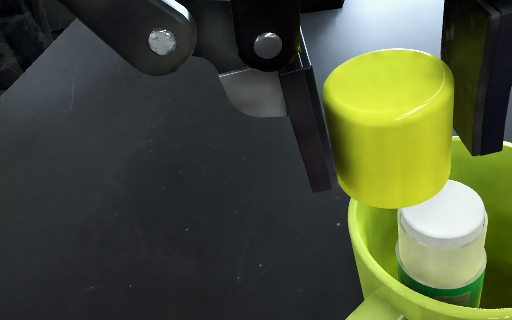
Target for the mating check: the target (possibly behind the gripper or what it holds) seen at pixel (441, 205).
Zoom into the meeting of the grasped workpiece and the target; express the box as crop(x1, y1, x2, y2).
crop(200, 0, 490, 290)
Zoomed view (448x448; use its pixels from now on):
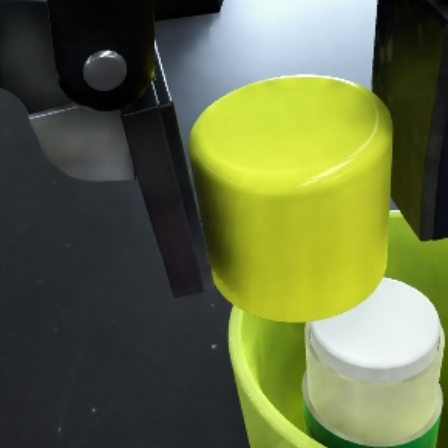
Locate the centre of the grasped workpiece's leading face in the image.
(294, 257)
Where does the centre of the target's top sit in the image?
(372, 317)
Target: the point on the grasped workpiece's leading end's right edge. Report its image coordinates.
(386, 256)
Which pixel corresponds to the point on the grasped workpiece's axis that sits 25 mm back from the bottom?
(286, 146)
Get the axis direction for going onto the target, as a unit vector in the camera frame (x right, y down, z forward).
[0.26, 0.72, 0.64]
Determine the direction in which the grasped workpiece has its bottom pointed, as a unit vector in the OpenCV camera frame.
[0.26, 0.71, 0.65]
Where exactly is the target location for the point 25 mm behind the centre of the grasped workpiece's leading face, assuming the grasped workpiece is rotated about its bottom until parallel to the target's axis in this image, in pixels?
(286, 145)
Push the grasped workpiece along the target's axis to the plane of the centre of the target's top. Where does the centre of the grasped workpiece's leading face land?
(300, 341)
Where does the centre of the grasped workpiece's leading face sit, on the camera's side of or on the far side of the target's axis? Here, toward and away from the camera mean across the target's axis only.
Camera's side
